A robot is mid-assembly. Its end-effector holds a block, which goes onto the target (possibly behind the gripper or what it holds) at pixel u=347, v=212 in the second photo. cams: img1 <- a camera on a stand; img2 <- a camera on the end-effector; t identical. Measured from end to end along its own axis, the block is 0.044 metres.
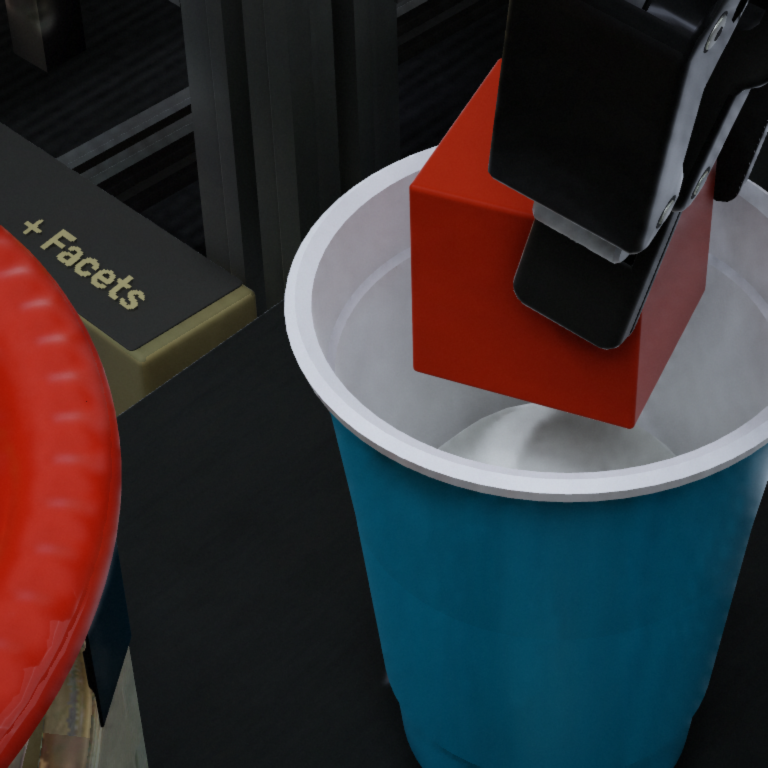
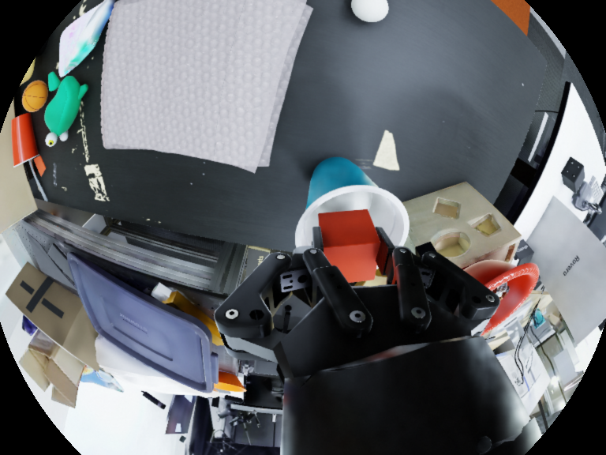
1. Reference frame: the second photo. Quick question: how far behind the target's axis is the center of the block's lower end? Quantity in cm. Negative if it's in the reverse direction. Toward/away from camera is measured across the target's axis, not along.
0.1
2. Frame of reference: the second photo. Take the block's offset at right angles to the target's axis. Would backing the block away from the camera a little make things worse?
Yes
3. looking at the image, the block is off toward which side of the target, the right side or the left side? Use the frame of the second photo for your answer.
the left side
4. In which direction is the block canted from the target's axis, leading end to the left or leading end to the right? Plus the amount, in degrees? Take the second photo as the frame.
1.4° right
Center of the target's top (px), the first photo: (558, 450)
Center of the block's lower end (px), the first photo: (561, 330)
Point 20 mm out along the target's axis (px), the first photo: (561, 375)
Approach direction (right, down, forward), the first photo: [0.03, 0.73, 0.69]
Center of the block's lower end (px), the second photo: (343, 230)
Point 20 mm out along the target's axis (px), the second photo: (350, 224)
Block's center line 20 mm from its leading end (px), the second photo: (346, 245)
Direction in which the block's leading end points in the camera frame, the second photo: [0.01, -0.61, 0.79]
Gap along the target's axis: 2.4 cm
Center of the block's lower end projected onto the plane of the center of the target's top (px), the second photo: (339, 215)
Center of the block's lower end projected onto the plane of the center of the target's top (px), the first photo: (558, 420)
